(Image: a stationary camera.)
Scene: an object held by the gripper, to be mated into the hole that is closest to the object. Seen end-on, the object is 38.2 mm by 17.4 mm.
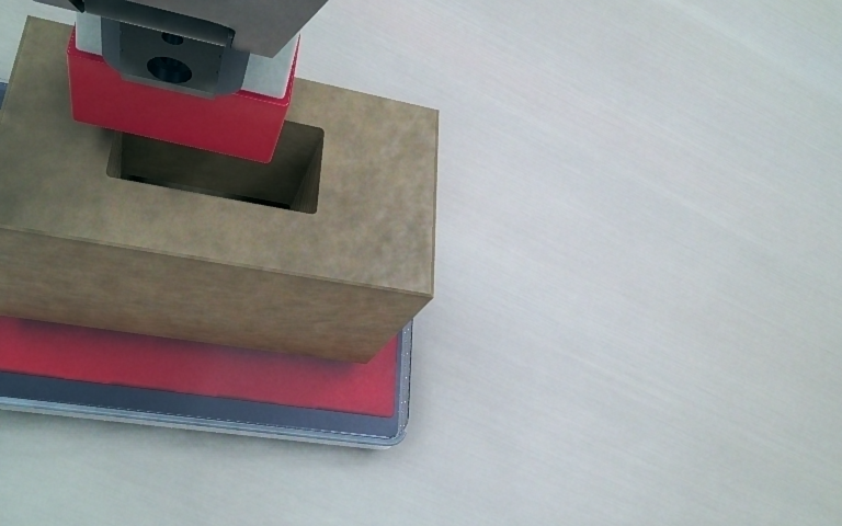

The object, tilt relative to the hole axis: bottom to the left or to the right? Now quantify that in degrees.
1 degree right
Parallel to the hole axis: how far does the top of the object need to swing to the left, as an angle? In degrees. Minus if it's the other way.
-1
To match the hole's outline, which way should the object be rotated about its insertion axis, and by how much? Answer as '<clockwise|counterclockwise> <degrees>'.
counterclockwise 2
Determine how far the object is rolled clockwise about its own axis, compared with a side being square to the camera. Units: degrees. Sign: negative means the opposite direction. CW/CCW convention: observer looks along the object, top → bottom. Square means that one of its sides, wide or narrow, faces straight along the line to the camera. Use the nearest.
4
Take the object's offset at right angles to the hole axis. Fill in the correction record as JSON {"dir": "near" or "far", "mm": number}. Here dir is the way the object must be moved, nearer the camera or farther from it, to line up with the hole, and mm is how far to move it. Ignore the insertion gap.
{"dir": "near", "mm": 5}
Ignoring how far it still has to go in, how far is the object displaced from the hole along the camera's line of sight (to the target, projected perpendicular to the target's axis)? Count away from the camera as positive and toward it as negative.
+5 mm
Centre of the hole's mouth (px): [221, 150]
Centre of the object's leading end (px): [181, 106]
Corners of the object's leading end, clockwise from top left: [92, 47], [281, 93], [270, 164], [71, 120]
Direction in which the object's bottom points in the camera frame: [-0.32, 0.37, 0.87]
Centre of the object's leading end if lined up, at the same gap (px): [225, 136]
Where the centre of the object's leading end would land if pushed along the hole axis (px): [179, 121]
